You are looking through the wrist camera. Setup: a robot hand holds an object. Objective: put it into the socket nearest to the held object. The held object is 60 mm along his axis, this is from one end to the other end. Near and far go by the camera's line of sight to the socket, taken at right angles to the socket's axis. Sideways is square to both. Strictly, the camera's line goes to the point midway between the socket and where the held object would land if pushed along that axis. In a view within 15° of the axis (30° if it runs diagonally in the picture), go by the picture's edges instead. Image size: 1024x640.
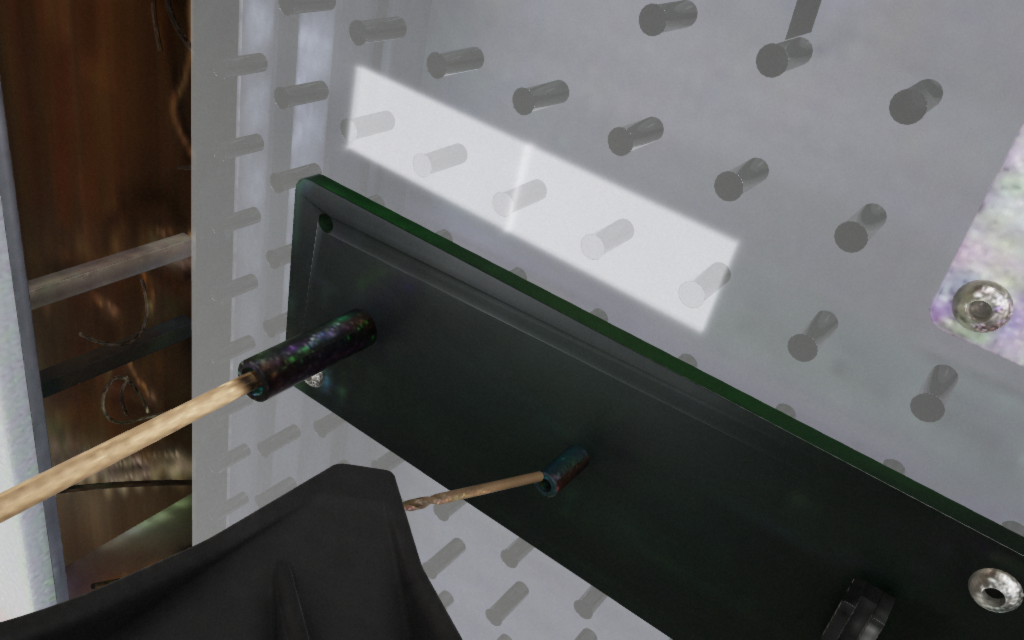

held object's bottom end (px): (540, 476)
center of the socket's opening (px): (545, 485)
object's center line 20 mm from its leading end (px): (473, 491)
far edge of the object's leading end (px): (537, 478)
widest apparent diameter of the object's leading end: 10 px
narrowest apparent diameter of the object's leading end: 7 px
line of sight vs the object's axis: 45.9°
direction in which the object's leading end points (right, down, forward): [0.72, -0.04, 0.69]
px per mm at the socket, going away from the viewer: 3.0
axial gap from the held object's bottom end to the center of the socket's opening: 1.8 mm
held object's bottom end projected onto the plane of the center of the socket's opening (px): (544, 472)
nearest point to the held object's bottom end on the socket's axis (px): (540, 489)
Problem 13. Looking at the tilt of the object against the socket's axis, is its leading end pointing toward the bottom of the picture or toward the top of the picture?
down
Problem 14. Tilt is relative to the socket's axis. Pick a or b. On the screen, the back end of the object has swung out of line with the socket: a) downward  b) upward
b
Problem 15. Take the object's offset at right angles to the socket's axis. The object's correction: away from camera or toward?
Away from the camera.
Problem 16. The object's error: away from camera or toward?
Toward the camera.
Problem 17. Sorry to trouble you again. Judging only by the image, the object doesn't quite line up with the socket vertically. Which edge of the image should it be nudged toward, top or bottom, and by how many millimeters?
Bottom, 2.3 mm
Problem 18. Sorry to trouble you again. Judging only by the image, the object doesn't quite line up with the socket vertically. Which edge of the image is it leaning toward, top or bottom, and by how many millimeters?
Top, 2.3 mm
